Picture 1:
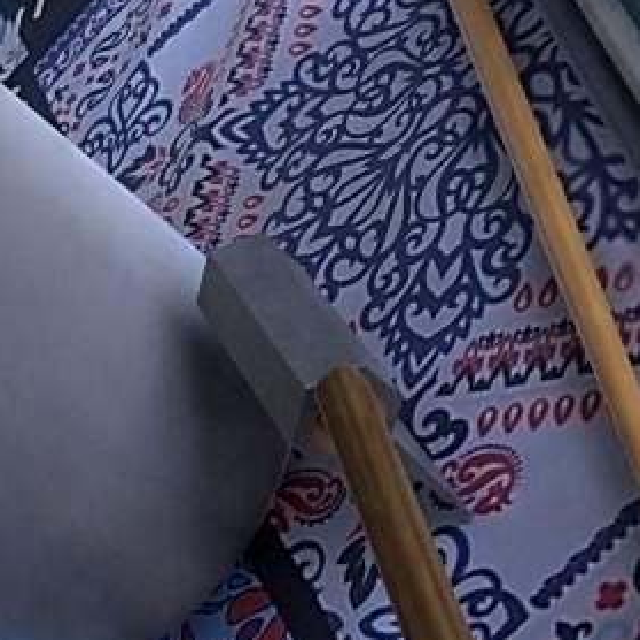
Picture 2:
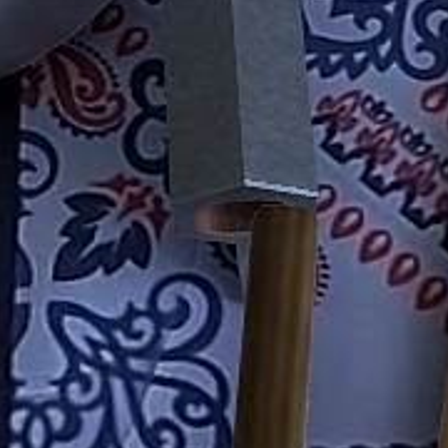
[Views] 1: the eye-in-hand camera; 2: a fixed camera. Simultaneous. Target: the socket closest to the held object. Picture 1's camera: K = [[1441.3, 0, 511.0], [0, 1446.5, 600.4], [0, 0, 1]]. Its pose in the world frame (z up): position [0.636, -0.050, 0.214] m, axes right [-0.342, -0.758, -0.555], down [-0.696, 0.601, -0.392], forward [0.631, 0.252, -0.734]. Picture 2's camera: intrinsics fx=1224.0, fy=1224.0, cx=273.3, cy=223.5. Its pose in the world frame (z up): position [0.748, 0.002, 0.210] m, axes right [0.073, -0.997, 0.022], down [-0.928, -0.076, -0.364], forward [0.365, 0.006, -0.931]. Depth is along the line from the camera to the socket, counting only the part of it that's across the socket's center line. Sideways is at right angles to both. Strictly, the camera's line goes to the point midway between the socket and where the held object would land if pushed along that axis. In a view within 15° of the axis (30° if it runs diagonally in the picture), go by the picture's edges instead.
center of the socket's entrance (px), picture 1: (347, 421)
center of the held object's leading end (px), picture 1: (340, 384)
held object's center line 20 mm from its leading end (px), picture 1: (373, 469)
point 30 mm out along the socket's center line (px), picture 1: (430, 535)
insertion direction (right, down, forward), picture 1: [-0.45, -0.60, 0.66]
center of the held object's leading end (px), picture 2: (285, 216)
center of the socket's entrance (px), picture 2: (244, 217)
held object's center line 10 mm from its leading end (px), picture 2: (279, 302)
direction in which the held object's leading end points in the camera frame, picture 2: [0.07, -0.90, 0.43]
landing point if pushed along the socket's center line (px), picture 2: (283, 186)
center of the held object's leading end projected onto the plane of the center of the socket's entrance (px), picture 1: (331, 373)

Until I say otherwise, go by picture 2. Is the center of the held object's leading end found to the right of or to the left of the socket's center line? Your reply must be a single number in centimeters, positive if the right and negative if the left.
+0.45

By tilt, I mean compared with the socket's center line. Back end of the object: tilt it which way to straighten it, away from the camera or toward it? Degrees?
Away from the camera, 5°

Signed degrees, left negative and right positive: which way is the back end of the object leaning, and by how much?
-8°

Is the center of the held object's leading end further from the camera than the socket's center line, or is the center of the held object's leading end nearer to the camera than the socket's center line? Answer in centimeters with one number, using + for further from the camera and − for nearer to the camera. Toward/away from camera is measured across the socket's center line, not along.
-0.80

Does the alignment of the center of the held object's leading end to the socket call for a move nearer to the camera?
no

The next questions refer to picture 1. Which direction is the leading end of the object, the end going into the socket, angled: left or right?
right
